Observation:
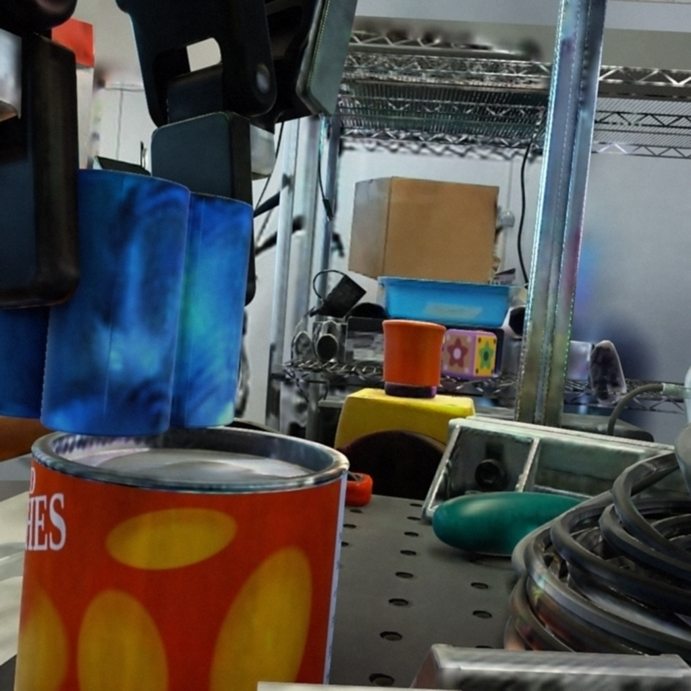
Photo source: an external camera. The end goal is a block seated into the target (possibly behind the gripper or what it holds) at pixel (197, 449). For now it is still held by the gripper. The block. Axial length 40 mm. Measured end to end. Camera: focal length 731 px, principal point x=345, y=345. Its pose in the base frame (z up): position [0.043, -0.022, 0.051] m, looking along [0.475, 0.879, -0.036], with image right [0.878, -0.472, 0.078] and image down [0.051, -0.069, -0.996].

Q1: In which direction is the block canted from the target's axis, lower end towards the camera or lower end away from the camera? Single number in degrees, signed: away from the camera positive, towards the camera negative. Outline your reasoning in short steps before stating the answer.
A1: If it were straight, the block would be seen about 82° from end-on
It's seen about 81° from end-on
Its top leans 82 - 81 = 1° towards the camera, so its lower end points away from the camera
Final answer: +1
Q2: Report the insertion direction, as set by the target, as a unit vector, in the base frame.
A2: [0.00, 0.00, -1.00]
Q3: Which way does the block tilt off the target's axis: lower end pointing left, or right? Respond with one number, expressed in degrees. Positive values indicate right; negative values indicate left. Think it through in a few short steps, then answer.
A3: Lower end at x=110, y=414
30 mm back along its center line: x=125, y=247
If it were straight, that would be at x=122, y=246
The difference has a component of 3.4 px right
At about 5.88 px/mm, that's 3.4 / 5.88 = 0.6 mm
Its top leans asin(0.6 / 30) = 1° that way, so its lower end points left
Final answer: -1
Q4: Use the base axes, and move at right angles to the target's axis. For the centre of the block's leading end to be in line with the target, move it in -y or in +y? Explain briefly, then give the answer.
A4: Move right ≈ 16.8 mm, along [0.97, -0.25, 0.00]
Move away from the camera ≈ 19.8 mm, along [0.25, 0.97, 0.00]
y: 16.8 × -0.25 + 19.8 × 0.97 = 15.0 mm
Final answer: +y
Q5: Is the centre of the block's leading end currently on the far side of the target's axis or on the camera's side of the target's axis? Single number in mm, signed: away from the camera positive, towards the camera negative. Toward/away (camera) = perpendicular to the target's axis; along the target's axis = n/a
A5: -19.8
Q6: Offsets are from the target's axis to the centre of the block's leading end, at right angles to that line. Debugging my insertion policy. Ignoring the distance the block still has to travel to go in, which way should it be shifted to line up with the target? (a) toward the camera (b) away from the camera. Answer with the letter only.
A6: b
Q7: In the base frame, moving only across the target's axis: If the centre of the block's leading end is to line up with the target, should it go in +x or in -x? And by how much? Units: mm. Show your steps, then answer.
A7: Move right ≈ 16.8 mm, along [0.97, -0.25, 0.00]
Move away from the camera ≈ 19.8 mm, along [0.25, 0.97, 0.00]
x: 16.8 × 0.97 + 19.8 × 0.25 = 21.2 mm
Final answer: +x, 21.2 mm
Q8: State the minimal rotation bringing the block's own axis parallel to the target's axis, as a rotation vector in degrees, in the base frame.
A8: [-1, -1, 0]
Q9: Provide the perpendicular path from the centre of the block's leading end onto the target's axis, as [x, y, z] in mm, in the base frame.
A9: [21.2, 15.0, 0.0]
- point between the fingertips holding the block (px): x=126, y=309
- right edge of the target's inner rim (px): x=330, y=454
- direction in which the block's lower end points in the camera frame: [-0.10, 0.99, 0.05]
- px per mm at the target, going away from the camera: 0.9
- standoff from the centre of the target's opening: 9.8 mm
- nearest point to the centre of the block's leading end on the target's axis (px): x=200, y=404
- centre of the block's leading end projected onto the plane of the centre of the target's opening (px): x=107, y=467
